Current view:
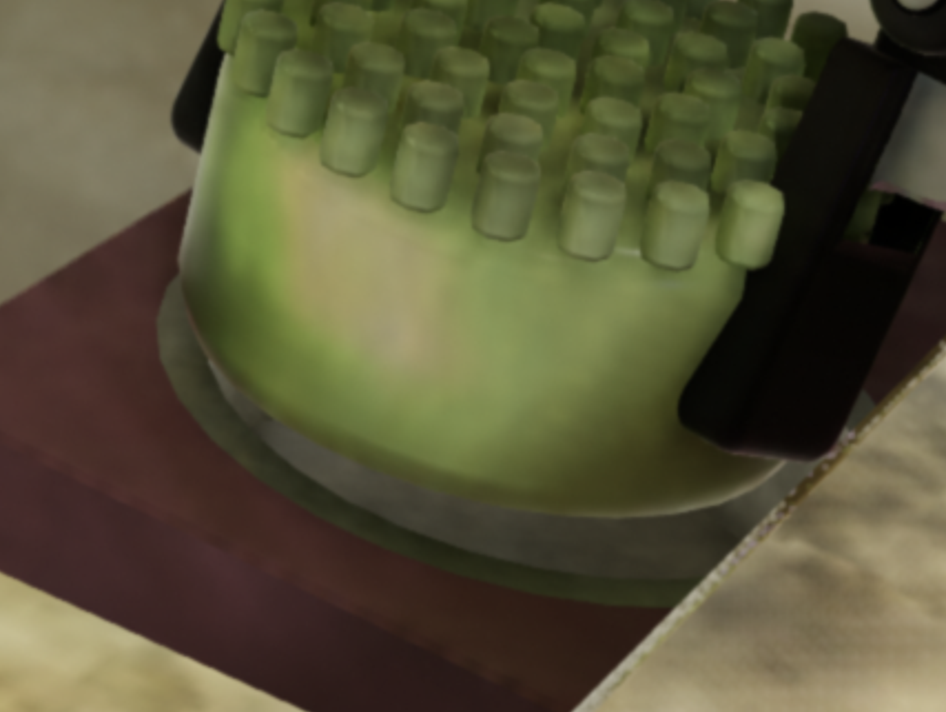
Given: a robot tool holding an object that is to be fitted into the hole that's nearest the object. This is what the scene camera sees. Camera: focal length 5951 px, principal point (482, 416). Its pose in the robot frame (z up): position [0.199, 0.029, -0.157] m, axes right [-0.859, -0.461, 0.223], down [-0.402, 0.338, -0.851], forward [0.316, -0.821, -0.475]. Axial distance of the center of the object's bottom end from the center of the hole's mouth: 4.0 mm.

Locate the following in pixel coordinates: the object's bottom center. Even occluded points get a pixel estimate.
(490, 369)

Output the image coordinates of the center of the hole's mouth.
(533, 396)

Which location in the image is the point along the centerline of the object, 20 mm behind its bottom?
(538, 180)

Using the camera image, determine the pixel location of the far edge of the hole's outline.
(570, 251)

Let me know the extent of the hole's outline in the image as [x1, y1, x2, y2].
[207, 228, 855, 579]

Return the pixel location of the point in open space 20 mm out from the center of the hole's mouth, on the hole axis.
(582, 212)

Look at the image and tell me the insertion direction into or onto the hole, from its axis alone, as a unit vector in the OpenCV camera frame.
[-0.22, 0.85, 0.48]

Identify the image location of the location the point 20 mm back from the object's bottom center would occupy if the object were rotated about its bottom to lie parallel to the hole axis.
(539, 182)

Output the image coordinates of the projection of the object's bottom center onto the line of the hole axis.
(542, 360)

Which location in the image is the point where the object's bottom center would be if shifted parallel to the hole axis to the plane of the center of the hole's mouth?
(480, 405)

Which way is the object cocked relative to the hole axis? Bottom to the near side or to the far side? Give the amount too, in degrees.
1 degree to the near side

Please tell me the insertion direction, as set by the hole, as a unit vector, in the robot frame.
[0.00, 0.00, -1.00]

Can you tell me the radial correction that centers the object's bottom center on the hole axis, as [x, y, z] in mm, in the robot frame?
[-2.7, -5.7, 0.0]

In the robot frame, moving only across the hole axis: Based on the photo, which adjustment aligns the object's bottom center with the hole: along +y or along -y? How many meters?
0.0057 m -y

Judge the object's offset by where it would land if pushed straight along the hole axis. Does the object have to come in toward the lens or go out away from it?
out
